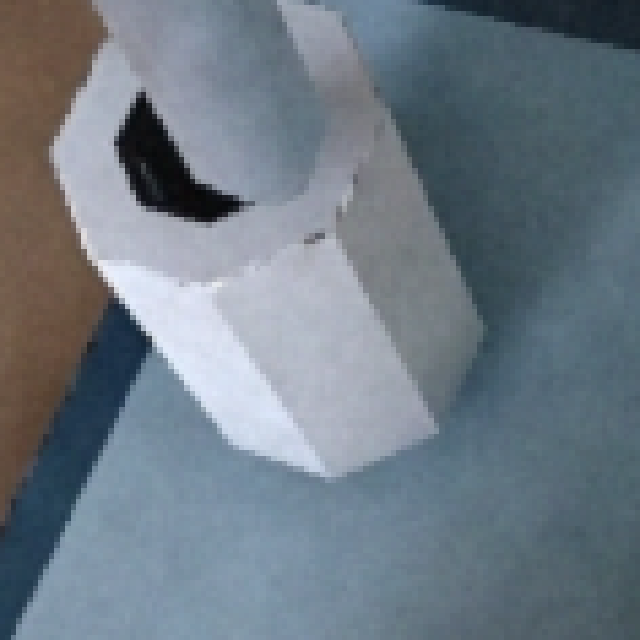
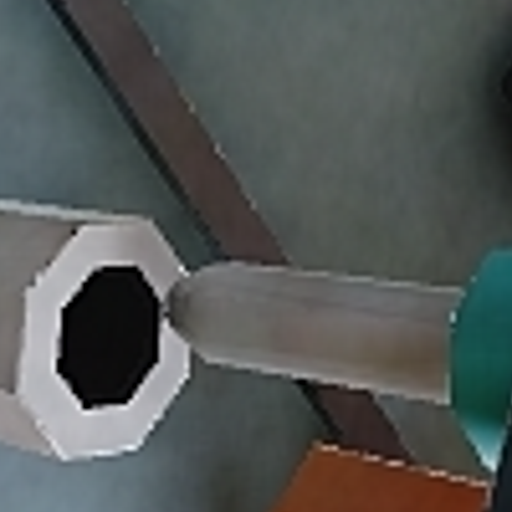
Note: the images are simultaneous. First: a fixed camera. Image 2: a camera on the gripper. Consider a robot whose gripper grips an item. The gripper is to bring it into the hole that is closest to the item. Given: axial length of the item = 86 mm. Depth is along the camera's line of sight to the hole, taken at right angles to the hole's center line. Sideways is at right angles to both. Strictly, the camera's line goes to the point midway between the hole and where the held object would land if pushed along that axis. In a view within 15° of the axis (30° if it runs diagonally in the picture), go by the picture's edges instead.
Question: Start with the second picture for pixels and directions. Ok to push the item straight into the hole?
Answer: Not yet. Move the item 4 mm toward the bottom of the picture and 6 mm nearer to the camera. Then push it straight in.
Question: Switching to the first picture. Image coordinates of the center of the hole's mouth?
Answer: (213, 131)
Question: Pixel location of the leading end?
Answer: (275, 172)
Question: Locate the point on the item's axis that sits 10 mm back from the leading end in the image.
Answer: (236, 96)
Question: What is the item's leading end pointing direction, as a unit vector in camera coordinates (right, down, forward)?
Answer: [0.36, 0.35, 0.86]
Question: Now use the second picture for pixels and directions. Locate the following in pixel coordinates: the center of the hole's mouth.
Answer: (111, 336)
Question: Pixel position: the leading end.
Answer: (182, 305)
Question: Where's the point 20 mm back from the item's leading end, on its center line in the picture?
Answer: (329, 327)
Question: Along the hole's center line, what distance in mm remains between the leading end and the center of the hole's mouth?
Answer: 3 mm
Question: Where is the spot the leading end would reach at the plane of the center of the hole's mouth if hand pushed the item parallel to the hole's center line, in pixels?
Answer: (164, 302)
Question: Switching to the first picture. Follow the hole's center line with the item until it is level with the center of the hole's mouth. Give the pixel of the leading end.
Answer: (286, 190)
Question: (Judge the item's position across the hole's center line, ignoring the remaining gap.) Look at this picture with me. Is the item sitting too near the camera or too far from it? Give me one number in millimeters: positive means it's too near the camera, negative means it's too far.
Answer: +7 mm
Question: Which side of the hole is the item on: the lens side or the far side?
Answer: the lens side
